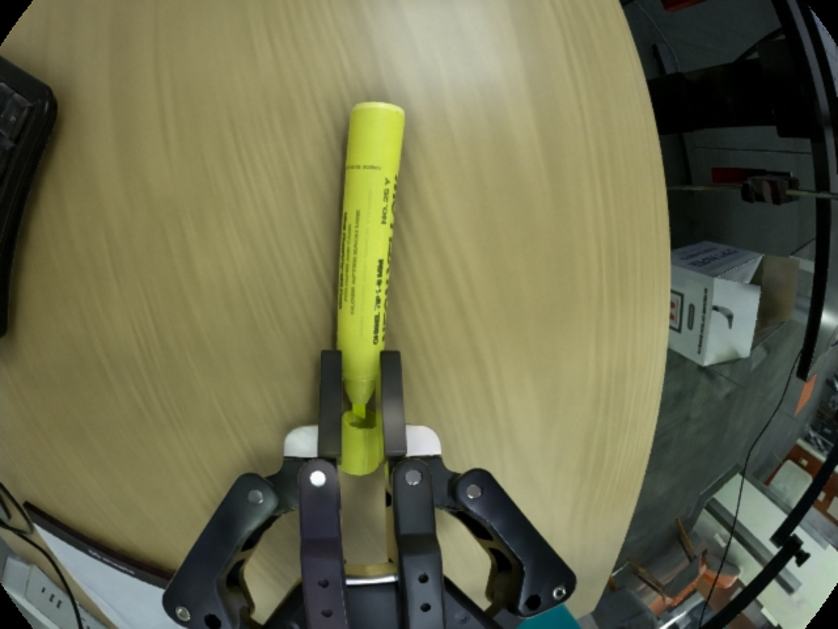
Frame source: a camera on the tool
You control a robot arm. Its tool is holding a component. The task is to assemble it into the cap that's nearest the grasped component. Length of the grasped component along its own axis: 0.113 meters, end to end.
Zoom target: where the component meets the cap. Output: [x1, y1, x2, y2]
[330, 350, 470, 490]
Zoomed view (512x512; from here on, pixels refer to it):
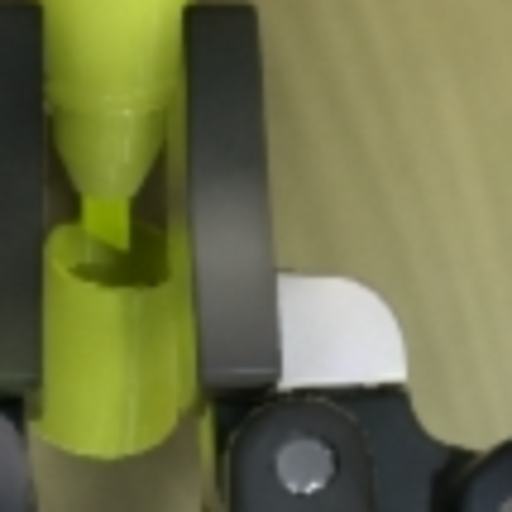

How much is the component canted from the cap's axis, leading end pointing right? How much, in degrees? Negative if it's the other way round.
+4

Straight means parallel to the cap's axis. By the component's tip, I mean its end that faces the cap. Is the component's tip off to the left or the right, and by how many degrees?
The right, 4°

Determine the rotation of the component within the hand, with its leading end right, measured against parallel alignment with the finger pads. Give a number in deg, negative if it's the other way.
0

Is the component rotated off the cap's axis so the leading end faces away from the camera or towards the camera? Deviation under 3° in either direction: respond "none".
none

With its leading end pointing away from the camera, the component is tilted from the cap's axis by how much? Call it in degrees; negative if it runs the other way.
0
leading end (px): (114, 245)
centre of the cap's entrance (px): (112, 252)
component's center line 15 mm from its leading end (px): (117, 123)
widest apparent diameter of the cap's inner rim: 120 px
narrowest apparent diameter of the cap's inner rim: 66 px
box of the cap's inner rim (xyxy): [53, 219, 172, 287]
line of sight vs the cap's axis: 56°
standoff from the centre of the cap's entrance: 1.0 mm
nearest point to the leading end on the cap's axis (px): (113, 244)
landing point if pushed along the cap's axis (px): (113, 252)
